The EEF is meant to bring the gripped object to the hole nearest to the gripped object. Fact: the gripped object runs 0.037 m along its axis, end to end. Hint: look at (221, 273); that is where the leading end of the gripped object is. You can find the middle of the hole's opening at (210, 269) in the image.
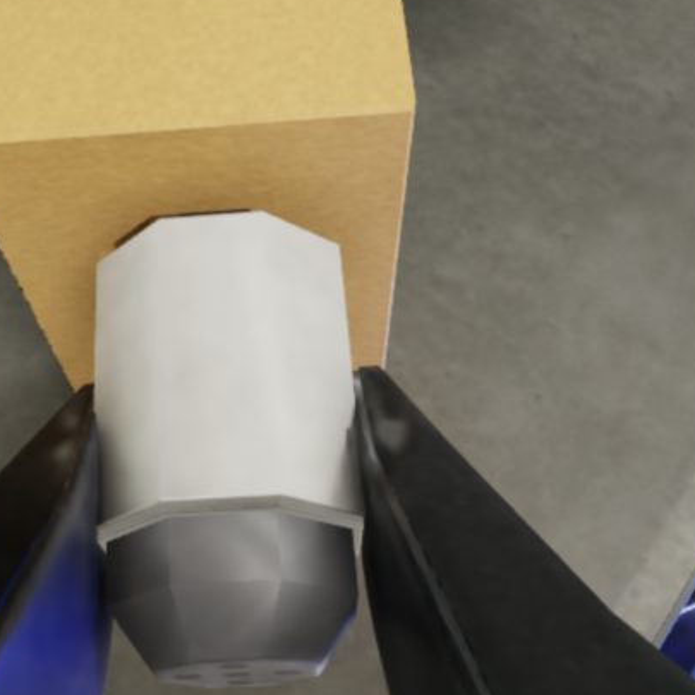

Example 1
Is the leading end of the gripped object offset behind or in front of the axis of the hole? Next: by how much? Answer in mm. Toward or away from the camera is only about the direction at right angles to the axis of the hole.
12.1 mm in front

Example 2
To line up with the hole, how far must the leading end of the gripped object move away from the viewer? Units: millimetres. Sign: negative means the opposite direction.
12.1

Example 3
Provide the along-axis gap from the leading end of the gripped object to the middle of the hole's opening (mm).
7.4

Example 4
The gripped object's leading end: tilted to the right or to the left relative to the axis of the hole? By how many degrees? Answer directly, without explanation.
0°

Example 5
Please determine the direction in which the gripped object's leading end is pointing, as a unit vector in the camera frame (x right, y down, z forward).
[-0.03, -0.88, 0.47]

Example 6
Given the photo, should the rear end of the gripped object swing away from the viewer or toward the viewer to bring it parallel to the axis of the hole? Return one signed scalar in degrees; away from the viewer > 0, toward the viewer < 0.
0

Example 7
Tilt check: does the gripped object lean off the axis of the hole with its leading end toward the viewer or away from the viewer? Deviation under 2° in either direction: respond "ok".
ok

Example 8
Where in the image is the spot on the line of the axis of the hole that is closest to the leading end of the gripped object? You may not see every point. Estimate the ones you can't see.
(211, 330)

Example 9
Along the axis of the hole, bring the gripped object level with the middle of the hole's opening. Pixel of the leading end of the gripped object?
(219, 208)

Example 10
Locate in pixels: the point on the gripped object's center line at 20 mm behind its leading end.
(229, 472)
